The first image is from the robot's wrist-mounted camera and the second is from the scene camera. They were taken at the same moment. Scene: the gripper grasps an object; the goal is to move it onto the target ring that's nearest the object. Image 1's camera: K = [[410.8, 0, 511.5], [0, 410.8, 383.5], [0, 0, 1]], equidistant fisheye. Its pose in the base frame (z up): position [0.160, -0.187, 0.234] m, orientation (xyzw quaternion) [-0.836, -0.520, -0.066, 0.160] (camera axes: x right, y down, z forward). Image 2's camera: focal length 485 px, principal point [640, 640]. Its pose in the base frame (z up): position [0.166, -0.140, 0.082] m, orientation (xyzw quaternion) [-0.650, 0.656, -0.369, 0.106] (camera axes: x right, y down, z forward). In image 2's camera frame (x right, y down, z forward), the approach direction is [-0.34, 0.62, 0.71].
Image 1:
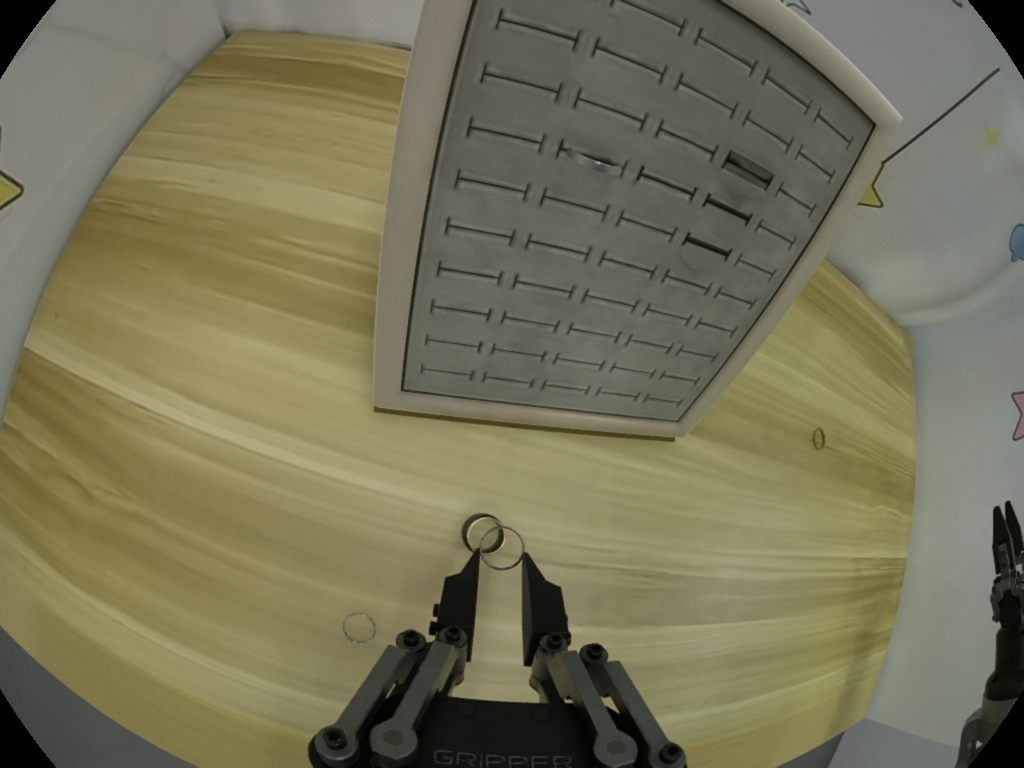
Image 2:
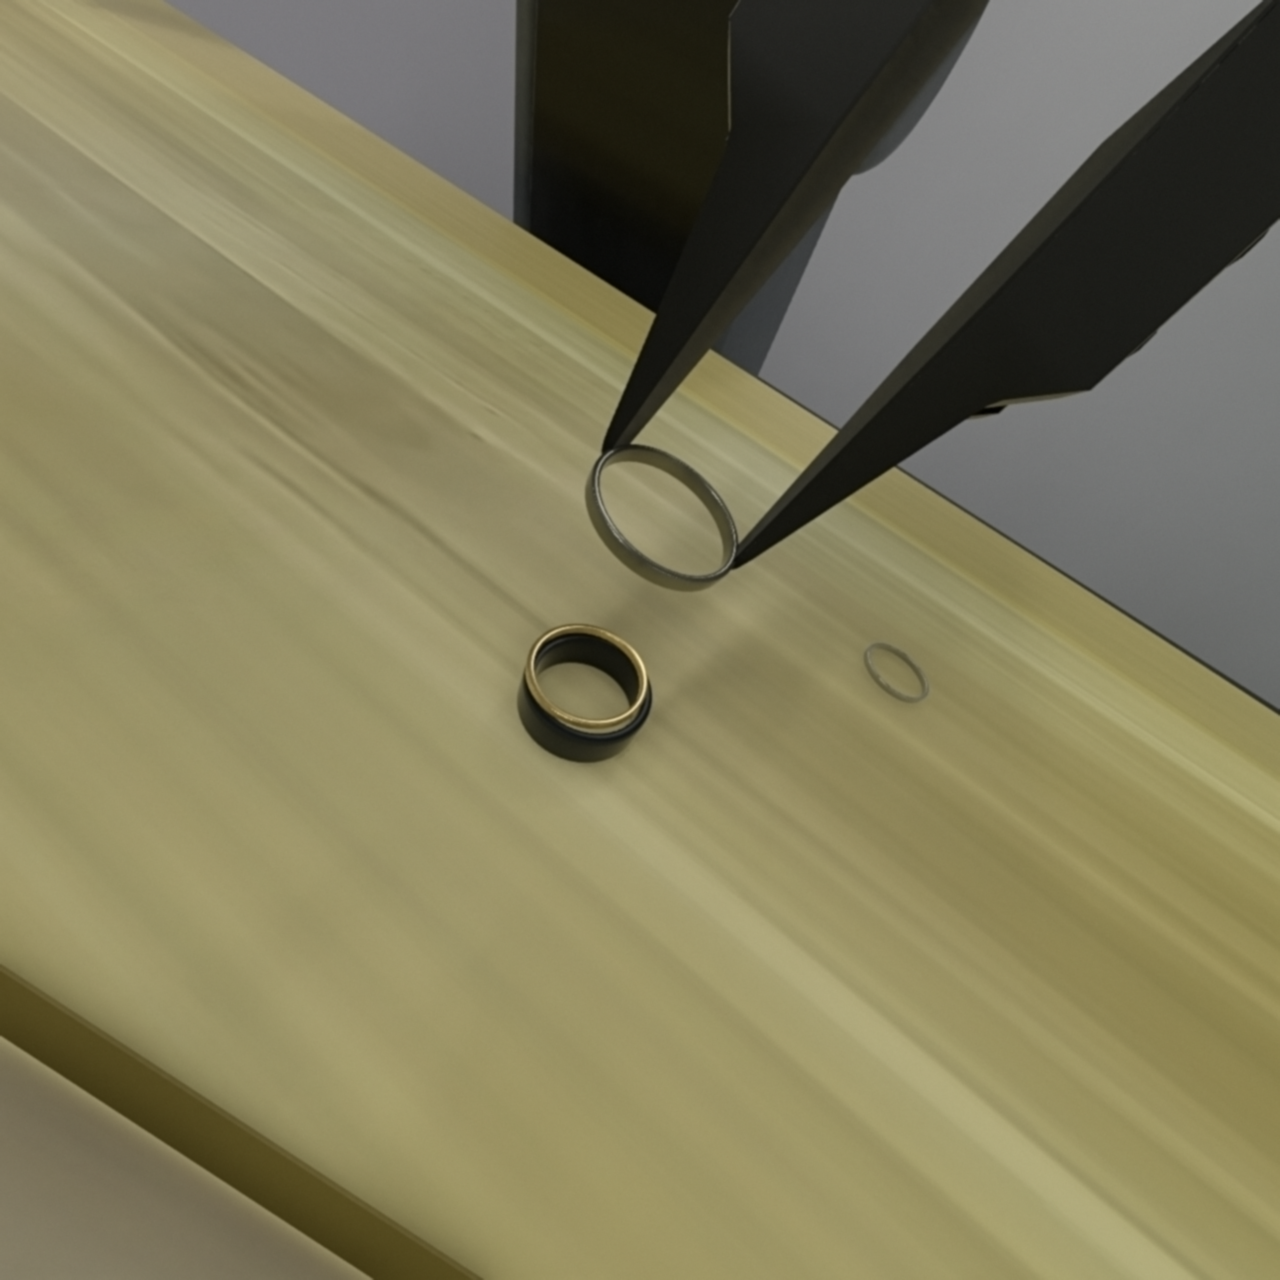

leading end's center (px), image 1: [502, 548]
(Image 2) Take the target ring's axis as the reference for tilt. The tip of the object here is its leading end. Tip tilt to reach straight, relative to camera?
7° toward the camera.
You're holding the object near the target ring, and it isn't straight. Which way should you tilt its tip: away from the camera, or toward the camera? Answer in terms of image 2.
toward
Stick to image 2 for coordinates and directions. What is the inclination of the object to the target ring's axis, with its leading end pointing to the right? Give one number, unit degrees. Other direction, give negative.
-12
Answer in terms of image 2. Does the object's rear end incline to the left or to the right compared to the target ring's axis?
right
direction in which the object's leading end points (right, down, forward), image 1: [-0.07, 0.30, 0.95]
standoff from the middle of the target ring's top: 32 mm
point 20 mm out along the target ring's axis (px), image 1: [496, 543]
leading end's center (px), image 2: [660, 521]
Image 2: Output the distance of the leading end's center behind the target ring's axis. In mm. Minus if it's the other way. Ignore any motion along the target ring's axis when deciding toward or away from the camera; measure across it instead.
0
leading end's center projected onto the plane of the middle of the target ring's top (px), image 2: [592, 669]
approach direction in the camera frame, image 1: [-0.28, 0.20, 0.94]
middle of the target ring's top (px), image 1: [487, 536]
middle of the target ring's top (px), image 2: [589, 669]
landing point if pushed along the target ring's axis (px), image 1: [486, 537]
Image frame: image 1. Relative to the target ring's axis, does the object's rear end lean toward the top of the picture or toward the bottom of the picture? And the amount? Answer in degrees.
6° up
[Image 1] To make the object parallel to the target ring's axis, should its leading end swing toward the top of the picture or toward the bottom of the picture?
up
